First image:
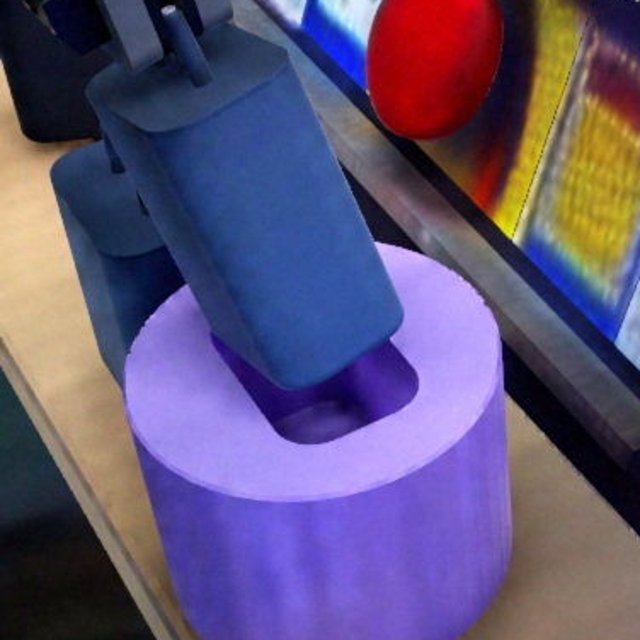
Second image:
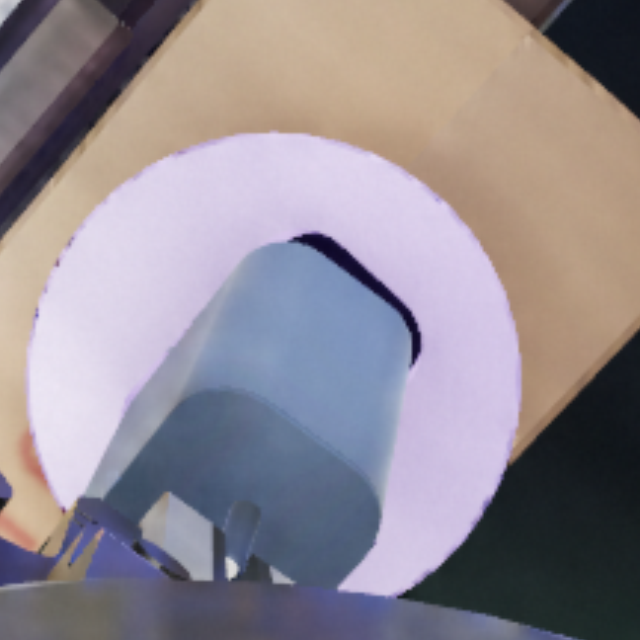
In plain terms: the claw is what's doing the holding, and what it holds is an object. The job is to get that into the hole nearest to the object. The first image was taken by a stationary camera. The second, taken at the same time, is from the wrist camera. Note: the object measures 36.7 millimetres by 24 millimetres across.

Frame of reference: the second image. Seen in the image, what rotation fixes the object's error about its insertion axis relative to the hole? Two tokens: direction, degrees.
clockwise 4

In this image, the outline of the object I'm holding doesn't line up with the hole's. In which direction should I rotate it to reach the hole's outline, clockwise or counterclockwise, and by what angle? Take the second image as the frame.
Clockwise, 4°.

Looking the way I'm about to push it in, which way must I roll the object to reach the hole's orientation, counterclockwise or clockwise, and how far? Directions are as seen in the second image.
Clockwise, 4°.

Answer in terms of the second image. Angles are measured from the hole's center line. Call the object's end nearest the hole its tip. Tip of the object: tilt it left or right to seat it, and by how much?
Left by 3°

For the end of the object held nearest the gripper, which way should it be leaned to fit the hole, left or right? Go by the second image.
right

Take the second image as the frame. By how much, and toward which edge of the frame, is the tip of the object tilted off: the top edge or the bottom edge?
18° toward the top edge

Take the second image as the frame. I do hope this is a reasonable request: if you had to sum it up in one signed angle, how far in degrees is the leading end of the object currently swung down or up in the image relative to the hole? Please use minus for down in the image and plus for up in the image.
+18°
